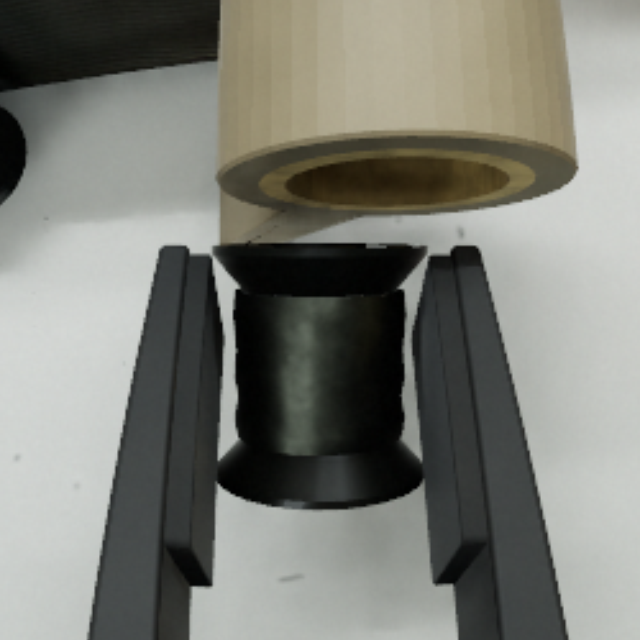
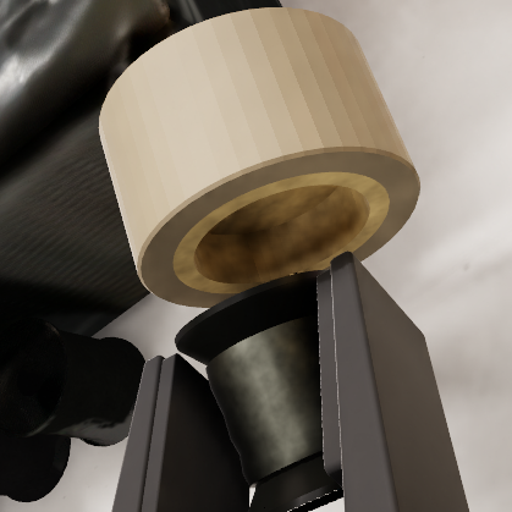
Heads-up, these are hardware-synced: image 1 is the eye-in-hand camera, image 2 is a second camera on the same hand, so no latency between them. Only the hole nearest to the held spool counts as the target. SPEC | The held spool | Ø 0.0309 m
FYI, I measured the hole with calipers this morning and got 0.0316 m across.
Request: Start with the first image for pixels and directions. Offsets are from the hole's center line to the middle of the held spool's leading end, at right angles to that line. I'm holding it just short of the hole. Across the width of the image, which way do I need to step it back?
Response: To the right.

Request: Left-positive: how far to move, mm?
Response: -11.3 mm

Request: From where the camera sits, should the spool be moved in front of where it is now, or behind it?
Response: in front

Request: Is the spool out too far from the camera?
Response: Yes

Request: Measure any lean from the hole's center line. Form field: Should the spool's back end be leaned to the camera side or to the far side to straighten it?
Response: The back end should be leaned 9° to the camera side.

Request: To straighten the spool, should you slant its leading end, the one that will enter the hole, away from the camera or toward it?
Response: away
